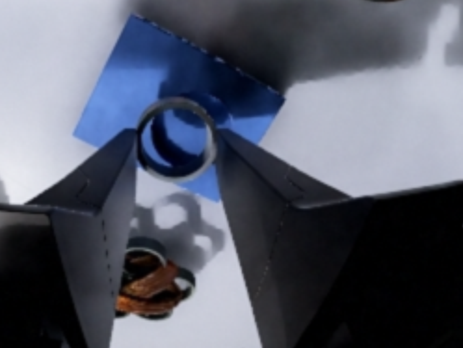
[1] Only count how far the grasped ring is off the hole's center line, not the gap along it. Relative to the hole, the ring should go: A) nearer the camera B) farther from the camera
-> B
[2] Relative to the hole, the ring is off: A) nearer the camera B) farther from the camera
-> A
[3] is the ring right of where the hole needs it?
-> no
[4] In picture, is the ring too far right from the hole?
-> No
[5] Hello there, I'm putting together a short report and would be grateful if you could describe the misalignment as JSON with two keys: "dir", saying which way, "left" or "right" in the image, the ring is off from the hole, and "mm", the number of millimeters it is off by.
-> {"dir": "left", "mm": 6.7}
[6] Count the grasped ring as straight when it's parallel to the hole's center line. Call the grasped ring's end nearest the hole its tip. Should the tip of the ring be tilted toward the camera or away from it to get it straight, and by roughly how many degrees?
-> Toward the camera, 5.8°
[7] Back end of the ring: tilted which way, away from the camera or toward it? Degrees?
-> Toward the camera, 5.8°
